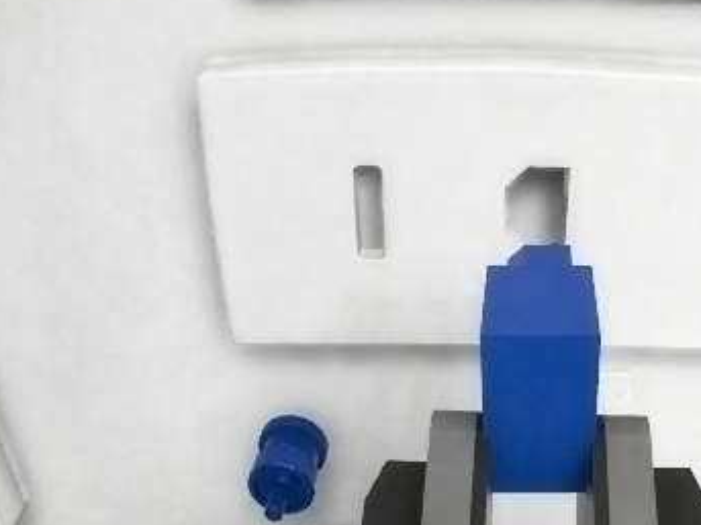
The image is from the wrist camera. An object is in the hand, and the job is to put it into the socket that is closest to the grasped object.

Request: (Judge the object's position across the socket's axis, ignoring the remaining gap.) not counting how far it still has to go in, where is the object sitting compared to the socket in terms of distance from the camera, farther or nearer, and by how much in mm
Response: nearer, 2 mm

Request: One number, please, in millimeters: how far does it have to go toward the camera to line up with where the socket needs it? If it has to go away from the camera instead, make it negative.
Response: -2 mm

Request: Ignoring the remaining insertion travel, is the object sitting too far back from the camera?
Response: No.
